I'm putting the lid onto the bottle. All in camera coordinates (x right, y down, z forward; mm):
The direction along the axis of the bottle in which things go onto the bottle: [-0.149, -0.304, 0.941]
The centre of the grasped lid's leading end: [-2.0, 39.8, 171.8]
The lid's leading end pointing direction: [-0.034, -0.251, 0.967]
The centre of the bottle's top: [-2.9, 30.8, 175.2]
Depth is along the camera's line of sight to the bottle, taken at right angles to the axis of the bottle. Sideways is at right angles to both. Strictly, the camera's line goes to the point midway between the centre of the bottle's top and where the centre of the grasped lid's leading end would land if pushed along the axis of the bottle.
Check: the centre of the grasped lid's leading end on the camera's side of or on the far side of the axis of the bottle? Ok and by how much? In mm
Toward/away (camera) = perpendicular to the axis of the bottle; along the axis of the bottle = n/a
7 mm to the far side

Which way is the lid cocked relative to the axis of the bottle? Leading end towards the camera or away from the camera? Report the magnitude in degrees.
4.8 degrees away

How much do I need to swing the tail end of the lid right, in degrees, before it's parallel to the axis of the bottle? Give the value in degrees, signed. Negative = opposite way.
+5.7
